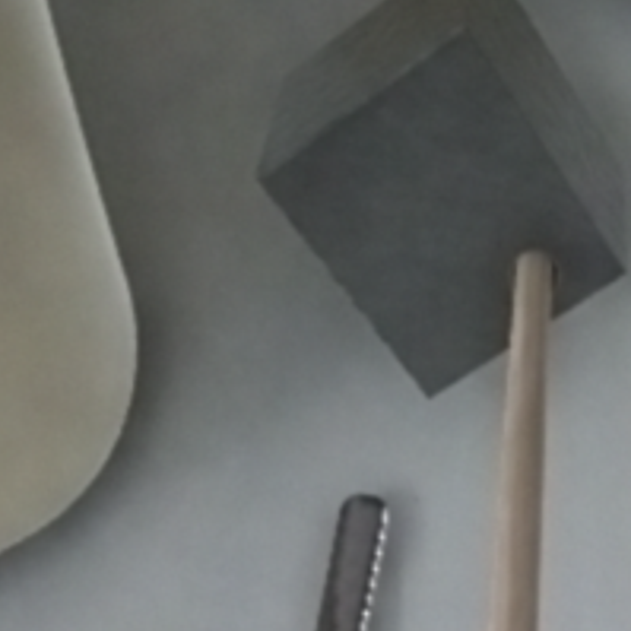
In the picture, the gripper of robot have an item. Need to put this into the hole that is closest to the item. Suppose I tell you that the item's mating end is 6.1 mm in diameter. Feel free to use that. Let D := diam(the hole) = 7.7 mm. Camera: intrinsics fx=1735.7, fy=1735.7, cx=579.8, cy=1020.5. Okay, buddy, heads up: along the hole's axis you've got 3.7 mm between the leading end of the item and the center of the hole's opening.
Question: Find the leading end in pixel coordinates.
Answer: [534, 262]

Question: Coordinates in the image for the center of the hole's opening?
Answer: [535, 276]

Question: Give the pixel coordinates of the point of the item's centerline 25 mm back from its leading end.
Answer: [528, 372]

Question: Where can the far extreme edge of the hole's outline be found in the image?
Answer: [534, 298]

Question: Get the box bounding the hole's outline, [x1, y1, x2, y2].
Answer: [512, 253, 558, 298]

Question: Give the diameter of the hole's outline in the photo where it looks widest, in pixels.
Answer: 47

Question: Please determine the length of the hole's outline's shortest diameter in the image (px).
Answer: 45

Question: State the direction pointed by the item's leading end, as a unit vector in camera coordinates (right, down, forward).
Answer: [0.03, -0.88, 0.47]

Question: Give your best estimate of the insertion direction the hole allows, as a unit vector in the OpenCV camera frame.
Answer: [0.00, -0.75, 0.66]

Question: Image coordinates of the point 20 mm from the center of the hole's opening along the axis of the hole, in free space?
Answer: [533, 335]

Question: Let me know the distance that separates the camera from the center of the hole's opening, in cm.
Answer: 31.2 cm

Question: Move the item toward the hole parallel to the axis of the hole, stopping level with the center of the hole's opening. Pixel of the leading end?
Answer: [535, 252]

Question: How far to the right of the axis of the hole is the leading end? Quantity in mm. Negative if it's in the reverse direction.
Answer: -0.2

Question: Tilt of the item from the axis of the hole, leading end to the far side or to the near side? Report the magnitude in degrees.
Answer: 13.3° to the near side

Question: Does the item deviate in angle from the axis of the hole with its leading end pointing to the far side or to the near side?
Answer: Near side

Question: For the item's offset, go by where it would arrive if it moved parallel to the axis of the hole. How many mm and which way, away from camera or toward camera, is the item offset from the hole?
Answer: 4.0 mm toward the camera.

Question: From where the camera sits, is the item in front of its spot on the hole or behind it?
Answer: in front
